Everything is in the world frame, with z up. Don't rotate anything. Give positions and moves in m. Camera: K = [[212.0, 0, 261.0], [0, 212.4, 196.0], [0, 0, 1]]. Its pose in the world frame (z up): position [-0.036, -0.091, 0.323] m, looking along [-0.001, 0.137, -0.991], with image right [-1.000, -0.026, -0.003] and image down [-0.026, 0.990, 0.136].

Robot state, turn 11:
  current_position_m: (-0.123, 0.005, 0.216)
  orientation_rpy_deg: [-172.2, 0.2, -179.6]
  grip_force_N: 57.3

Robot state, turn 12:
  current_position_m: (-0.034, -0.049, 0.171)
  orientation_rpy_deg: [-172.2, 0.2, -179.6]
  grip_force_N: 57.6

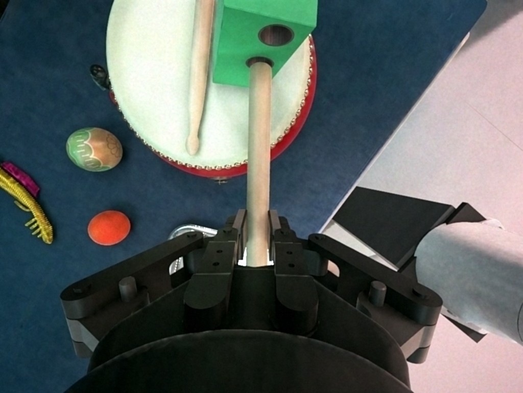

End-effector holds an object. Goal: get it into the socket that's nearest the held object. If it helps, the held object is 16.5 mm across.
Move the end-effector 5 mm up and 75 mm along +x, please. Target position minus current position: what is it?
(0.075, 0.000, 0.005)
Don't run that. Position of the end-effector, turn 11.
(-0.123, 0.005, 0.216)
